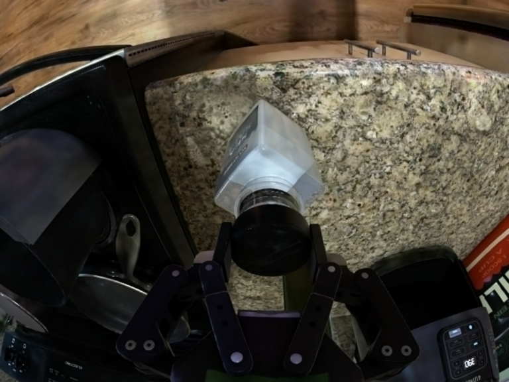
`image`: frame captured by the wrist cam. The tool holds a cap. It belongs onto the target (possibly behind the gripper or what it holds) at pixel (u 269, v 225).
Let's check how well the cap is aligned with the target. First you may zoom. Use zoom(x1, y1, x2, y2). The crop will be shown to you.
zoom(210, 150, 340, 280)
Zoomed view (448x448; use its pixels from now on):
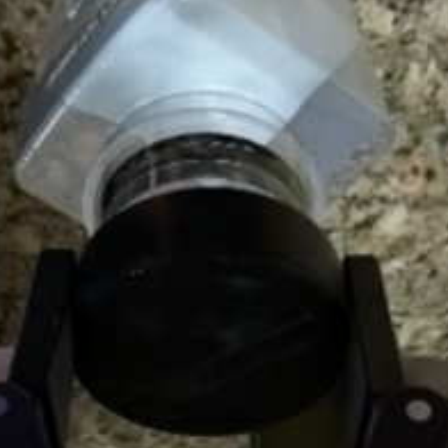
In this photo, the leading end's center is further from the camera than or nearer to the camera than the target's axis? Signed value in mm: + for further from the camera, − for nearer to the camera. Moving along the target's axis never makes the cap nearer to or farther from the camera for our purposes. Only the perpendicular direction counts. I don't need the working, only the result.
-3.2
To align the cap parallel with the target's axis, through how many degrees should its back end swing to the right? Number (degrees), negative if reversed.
1
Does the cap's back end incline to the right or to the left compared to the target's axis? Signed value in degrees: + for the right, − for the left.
-1
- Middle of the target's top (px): (205, 260)
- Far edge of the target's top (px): (207, 334)
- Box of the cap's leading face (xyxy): [76, 184, 341, 369]
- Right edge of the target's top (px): (317, 256)
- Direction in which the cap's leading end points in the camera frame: [0.04, -0.60, 0.80]
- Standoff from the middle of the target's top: 11.2 mm
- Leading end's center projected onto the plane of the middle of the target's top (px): (208, 249)
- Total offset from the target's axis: 3.2 mm
